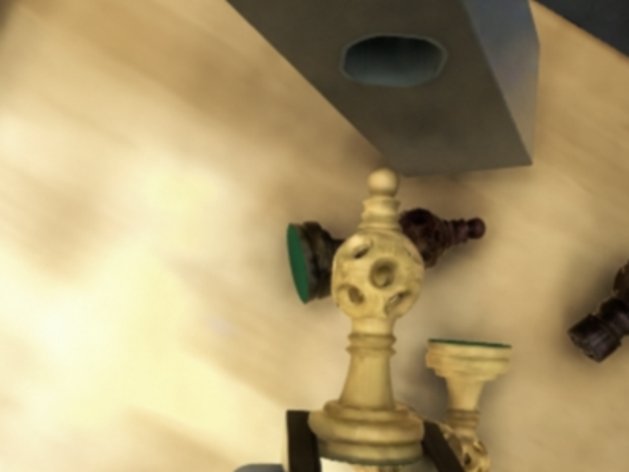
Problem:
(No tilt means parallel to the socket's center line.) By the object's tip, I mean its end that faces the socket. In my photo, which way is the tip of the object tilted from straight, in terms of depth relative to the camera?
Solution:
Toward the camera

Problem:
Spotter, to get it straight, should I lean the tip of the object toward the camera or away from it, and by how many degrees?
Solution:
Away from the camera, 5°
